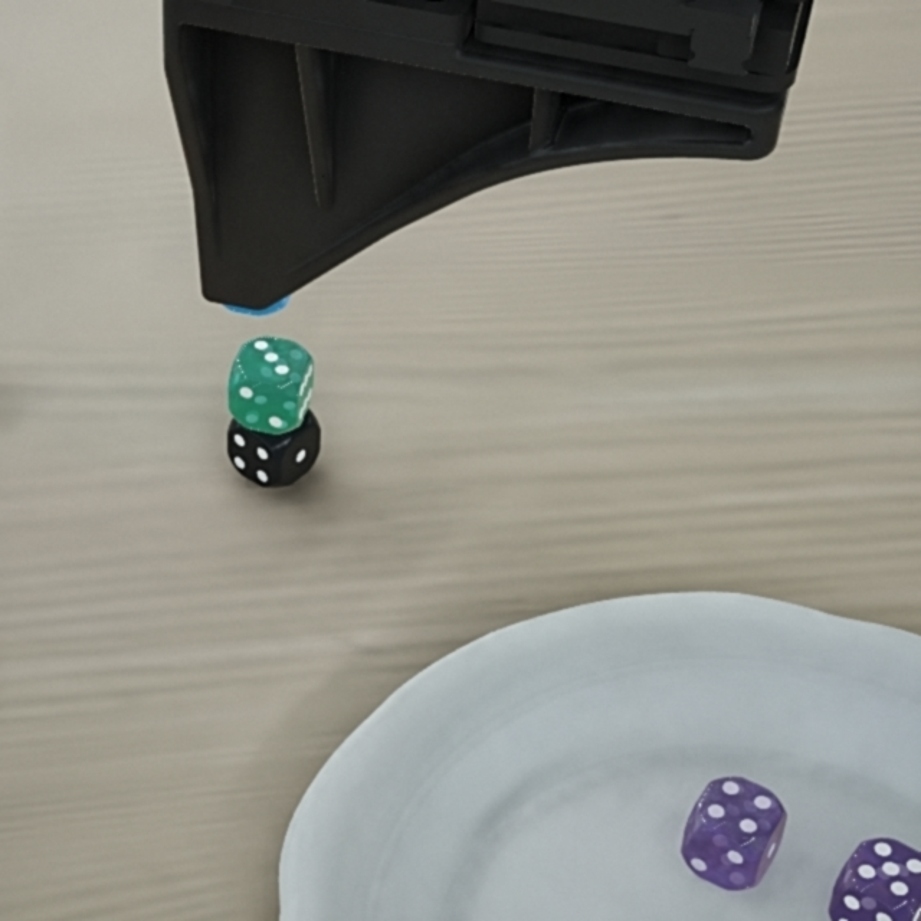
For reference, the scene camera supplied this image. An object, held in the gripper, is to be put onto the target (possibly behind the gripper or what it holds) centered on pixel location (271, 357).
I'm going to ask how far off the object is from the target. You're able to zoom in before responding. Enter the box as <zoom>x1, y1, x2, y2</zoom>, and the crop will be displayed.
<zoom>160, 240, 380, 460</zoom>
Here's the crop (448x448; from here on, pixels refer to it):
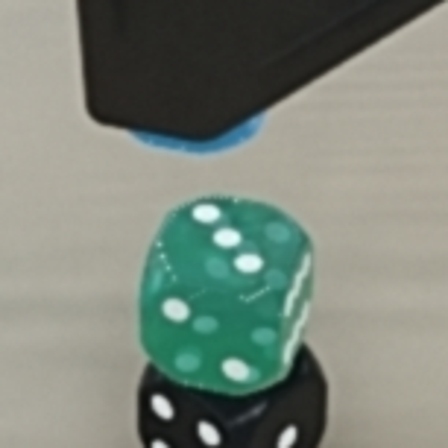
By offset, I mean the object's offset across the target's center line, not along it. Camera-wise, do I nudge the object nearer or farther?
nearer
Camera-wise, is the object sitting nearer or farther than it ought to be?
farther
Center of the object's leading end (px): (193, 110)
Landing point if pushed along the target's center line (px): (193, 230)
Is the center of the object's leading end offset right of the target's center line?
No
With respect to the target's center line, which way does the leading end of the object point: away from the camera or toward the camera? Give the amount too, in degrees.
0°
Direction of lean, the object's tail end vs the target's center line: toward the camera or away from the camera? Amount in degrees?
0°
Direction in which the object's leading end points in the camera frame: [-0.05, 0.74, 0.67]
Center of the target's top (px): (227, 238)
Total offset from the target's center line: 3.4 mm
